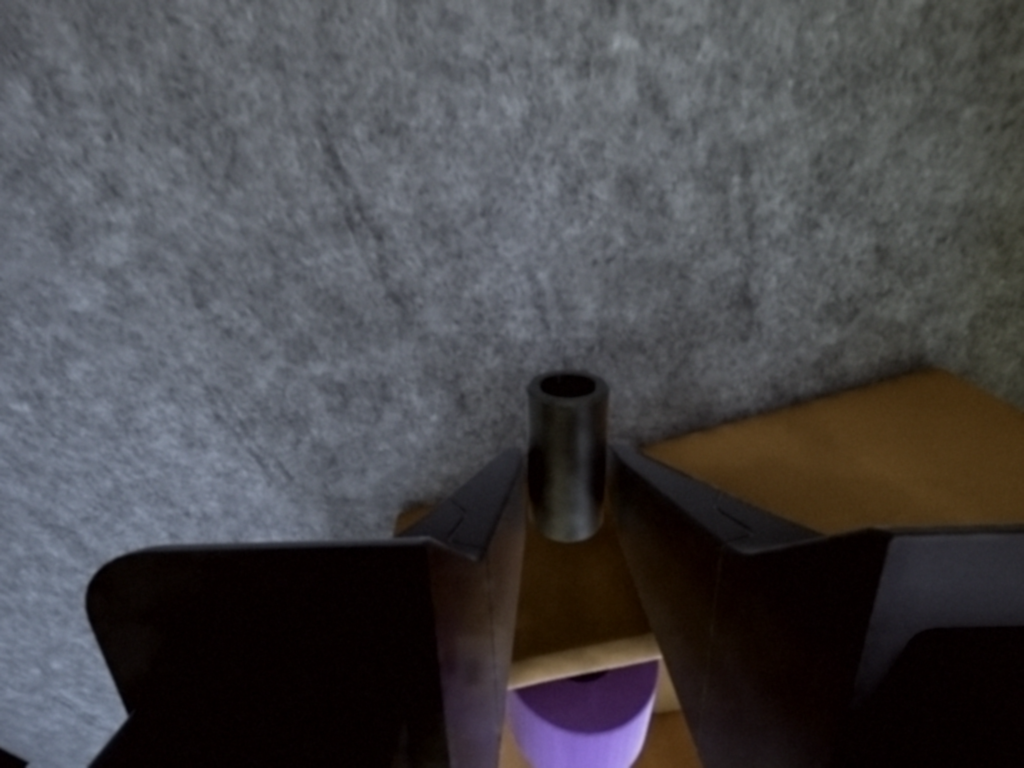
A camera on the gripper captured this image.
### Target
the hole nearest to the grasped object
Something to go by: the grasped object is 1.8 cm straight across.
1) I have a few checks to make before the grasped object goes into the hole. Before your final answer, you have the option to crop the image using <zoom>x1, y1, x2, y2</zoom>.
<zoom>280, 318, 730, 768</zoom>
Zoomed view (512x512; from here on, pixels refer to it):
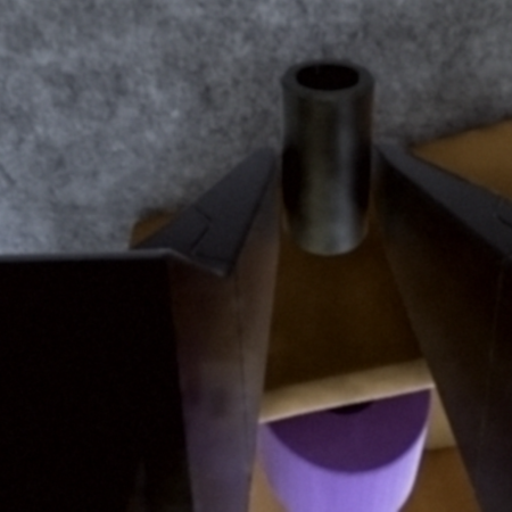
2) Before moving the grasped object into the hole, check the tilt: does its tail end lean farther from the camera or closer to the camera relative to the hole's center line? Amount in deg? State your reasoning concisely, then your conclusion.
If it were straight, the grasped object would be seen about 44° from end-on
It's seen about 49° from end-on
Its tail end leans 49 - 44 = 5° farther from the camera, so its leading end points closer to the camera
=> Farther, 5 degrees
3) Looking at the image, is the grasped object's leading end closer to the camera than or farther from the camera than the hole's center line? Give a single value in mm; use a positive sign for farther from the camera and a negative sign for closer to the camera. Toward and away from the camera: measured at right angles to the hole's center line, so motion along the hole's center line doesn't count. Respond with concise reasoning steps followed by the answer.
Leading end at [325, 226], hole at [339, 371]
Gap along the axis ≈ 56.3 mm
Pushed straight in, it lands at [318, 375]
Its miss has a component of 7.6 px closer to the camera
Scale that way ≈ 3.65 px/mm
Offset = 7.6 / 3.65 = 2.1 mm
=> -2.1
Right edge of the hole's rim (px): [380, 377]
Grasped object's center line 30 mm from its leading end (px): [326, 104]
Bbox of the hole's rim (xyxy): [300, 334, 380, 413]
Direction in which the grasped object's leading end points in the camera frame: [0.04, 0.91, 0.41]
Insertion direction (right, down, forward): [0.03, 0.87, 0.49]
